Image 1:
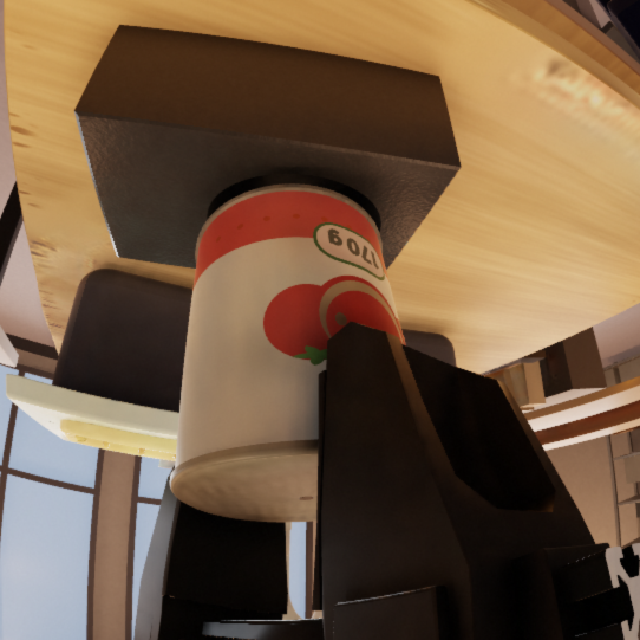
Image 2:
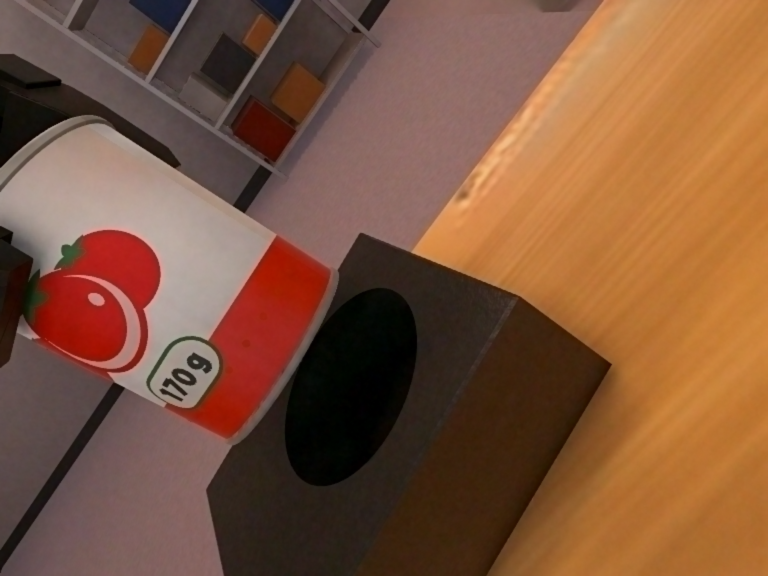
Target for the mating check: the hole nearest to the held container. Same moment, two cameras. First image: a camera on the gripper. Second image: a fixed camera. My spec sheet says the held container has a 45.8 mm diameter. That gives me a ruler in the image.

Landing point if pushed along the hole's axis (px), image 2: [329, 372]

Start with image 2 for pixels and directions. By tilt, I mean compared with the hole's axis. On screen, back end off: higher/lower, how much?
Higher, 6°

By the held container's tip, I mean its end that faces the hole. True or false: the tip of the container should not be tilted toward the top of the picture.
False
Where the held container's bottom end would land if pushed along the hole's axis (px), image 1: [291, 213]
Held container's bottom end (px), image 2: [285, 353]
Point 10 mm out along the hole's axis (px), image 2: [309, 363]
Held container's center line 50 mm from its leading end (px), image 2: [78, 233]
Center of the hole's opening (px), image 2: [343, 378]
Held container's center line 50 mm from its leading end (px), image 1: [302, 453]
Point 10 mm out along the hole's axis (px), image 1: [292, 260]

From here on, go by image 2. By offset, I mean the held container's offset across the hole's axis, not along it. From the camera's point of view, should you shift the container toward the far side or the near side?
The near side

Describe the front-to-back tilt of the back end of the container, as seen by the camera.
Leaning away from the camera

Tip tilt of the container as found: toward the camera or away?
As found, the tip is tilted 16° toward the camera.
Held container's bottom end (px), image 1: [289, 257]
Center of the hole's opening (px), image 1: [293, 227]
